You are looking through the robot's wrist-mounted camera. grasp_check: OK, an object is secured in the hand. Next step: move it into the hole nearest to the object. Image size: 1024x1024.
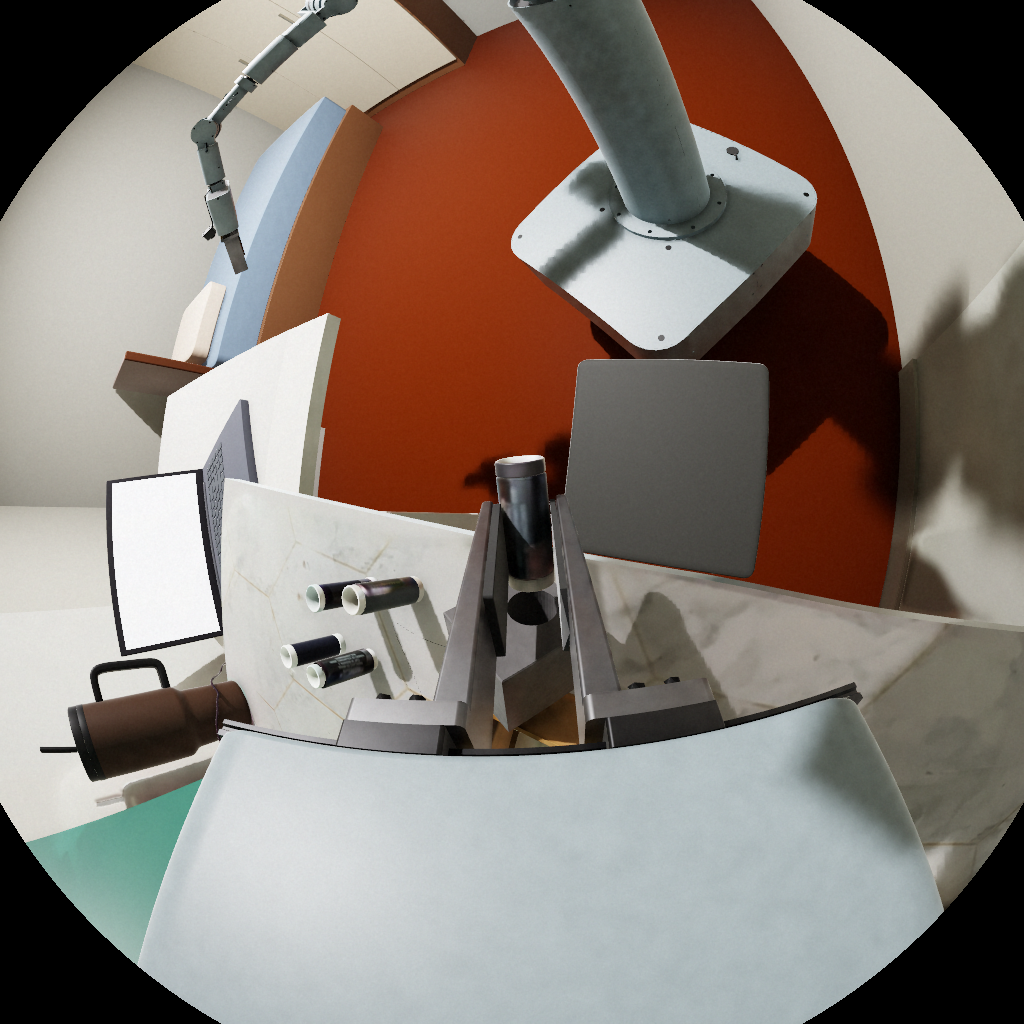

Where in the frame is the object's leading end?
(531, 582)
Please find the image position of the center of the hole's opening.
(532, 606)
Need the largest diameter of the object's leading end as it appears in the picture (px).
46
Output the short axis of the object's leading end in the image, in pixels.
20
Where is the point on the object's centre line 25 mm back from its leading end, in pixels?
(526, 525)
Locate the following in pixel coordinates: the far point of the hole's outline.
(531, 589)
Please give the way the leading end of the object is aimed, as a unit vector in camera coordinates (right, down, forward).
[0.11, 0.96, 0.27]
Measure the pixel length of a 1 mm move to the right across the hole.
2.2
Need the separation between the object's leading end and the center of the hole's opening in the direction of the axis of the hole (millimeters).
17
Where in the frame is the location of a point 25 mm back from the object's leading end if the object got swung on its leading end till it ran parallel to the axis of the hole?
(530, 533)
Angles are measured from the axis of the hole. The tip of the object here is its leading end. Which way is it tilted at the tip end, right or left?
right
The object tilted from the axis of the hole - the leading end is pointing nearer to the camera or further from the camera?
nearer
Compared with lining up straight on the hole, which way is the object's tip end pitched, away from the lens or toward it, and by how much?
Toward the lens, 16°
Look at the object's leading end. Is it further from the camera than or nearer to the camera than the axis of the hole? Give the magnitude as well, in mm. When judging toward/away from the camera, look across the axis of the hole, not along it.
3 mm nearer
